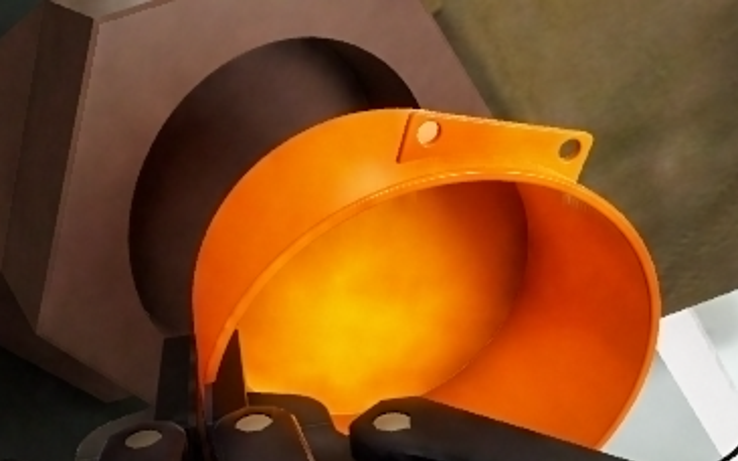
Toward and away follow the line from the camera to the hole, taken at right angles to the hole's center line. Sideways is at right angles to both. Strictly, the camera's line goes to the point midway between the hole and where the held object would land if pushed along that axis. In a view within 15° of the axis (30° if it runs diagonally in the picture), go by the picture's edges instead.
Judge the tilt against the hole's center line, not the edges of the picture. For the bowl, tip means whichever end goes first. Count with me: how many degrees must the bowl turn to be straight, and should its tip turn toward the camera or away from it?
12 degrees, toward the camera.
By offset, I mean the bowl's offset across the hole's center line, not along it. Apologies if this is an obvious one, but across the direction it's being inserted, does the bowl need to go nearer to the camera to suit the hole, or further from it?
nearer
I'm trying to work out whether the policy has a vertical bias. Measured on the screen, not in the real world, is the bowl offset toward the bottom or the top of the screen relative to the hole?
Bottom
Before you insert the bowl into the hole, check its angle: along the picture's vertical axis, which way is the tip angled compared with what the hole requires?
Up
